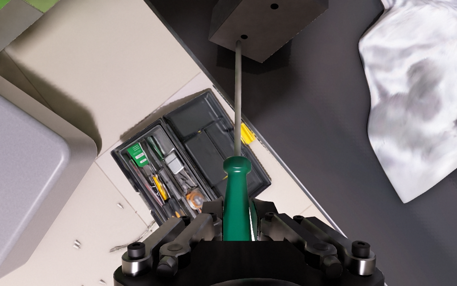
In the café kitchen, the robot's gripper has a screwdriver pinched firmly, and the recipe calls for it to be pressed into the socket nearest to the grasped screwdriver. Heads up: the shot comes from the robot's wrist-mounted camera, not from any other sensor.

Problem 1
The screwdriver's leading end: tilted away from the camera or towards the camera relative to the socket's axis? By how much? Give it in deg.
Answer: towards, 1°
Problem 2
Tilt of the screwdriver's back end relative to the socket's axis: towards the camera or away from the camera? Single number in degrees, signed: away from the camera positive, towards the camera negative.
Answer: 1
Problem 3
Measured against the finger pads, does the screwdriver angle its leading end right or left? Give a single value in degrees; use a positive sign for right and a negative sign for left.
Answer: 1
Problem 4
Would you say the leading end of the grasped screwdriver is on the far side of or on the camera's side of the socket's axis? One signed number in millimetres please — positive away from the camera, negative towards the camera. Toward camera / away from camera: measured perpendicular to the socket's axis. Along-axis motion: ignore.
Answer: -2
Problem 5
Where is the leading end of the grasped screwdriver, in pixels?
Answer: [238, 41]
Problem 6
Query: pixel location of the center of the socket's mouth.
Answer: [244, 36]
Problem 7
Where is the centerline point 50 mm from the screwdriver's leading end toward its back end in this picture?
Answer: [238, 97]
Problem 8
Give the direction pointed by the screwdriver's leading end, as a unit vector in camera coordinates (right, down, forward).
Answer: [0.02, -0.94, 0.34]
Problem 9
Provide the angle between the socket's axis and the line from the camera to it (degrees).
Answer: 52°
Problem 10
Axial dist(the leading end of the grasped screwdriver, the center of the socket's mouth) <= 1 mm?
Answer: no
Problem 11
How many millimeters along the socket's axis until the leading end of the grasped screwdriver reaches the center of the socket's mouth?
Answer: 6 mm
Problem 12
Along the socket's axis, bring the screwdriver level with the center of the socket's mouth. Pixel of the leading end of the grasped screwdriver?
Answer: [239, 35]
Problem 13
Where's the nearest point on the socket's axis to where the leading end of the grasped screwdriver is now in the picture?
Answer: [243, 42]
